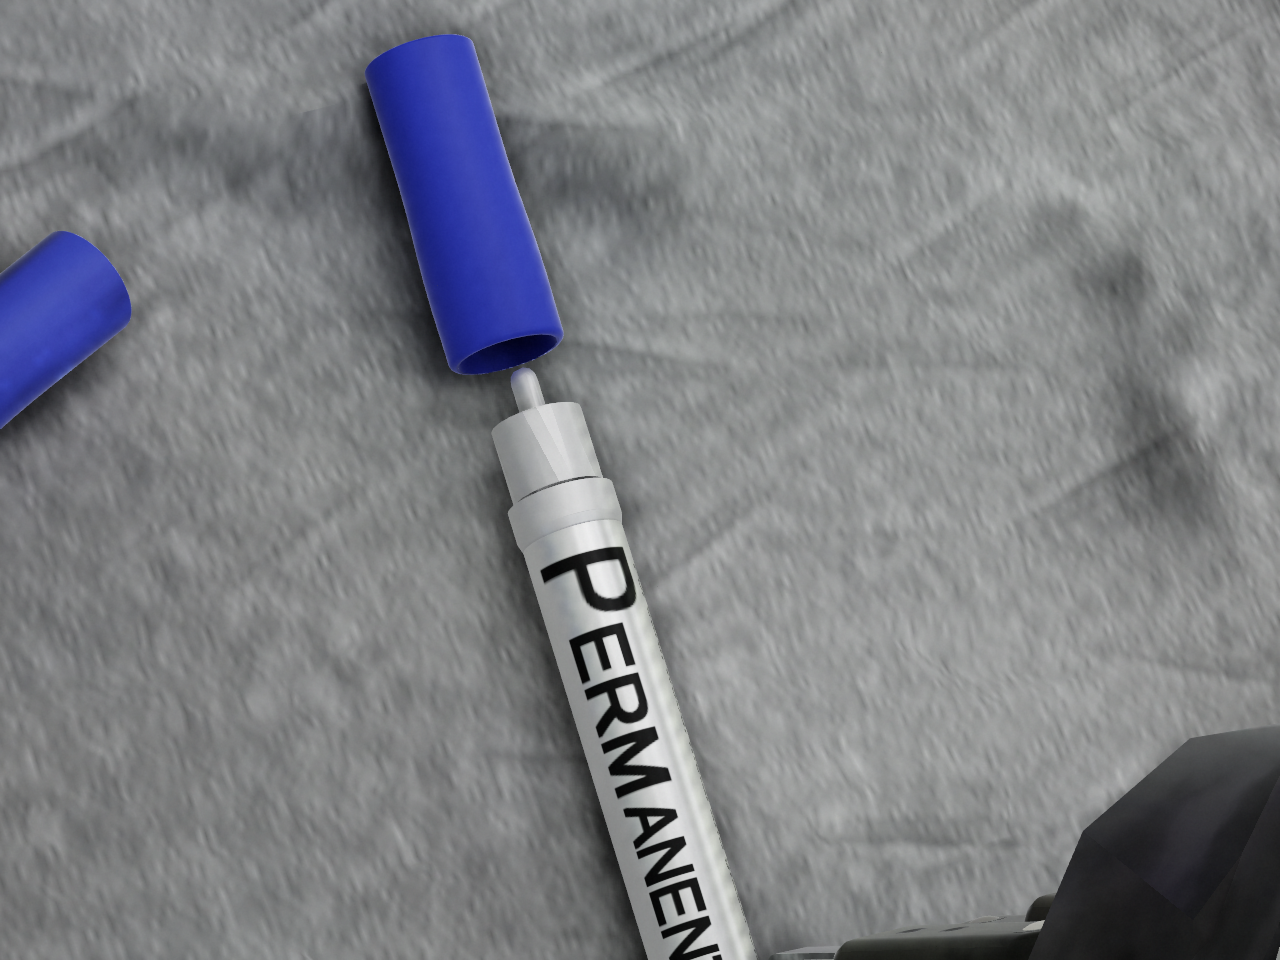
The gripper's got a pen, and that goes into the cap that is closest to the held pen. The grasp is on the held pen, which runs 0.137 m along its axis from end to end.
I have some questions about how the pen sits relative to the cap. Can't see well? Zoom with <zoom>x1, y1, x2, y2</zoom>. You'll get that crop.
<zoom>230, 160, 710, 640</zoom>
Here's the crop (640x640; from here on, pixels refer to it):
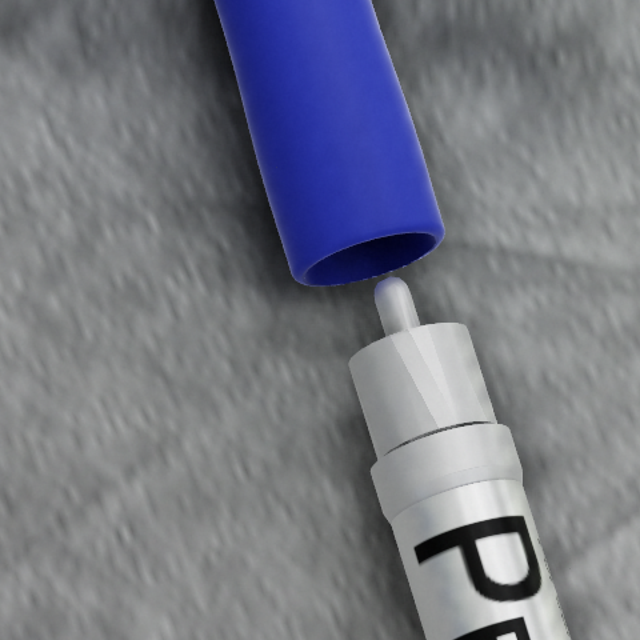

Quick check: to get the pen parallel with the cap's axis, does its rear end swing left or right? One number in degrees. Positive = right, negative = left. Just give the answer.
-0.4

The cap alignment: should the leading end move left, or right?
left

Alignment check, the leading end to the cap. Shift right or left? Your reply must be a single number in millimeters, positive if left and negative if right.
1.1

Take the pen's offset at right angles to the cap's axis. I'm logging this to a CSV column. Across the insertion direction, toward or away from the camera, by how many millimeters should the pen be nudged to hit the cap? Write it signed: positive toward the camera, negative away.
-1.2

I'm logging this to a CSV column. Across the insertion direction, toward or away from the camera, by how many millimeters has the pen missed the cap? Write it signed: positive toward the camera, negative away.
1.2
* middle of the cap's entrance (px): [370, 258]
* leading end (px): [386, 278]
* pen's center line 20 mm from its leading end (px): [442, 456]
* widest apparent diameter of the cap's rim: 137 px
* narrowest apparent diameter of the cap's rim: 36 px
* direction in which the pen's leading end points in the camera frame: [-0.29, -0.92, 0.25]

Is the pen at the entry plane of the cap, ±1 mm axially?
no
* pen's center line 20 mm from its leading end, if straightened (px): [441, 457]
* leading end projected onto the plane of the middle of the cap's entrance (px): [379, 253]
